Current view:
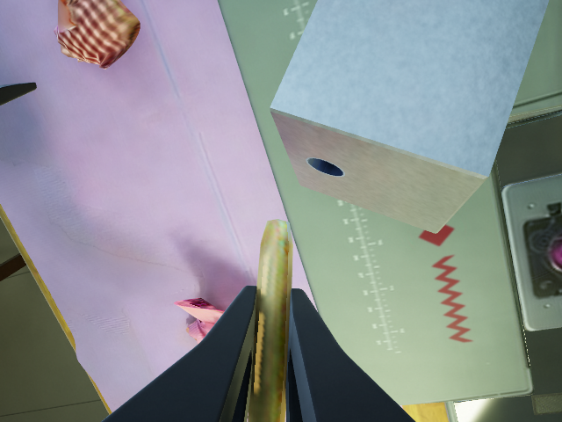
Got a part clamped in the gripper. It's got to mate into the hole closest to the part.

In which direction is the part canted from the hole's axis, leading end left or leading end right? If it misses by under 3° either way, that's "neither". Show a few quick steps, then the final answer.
Leading end at (278, 218)
30 mm back along its center line: (271, 336)
If it were straight, that would be at (232, 327)
The difference has a component of 39.2 px right
At about 3.96 px/mm, that's 39.2 / 3.96 = 9.9 mm
Its tail end leans asin(9.9 / 30) = 19° that way, so its leading end points left
Answer: left
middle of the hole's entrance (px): (325, 167)
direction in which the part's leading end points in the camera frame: [0.06, -0.99, 0.16]
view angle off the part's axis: 82°
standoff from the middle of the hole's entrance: 17.9 mm
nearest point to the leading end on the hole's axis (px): (300, 228)
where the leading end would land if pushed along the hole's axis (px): (303, 158)
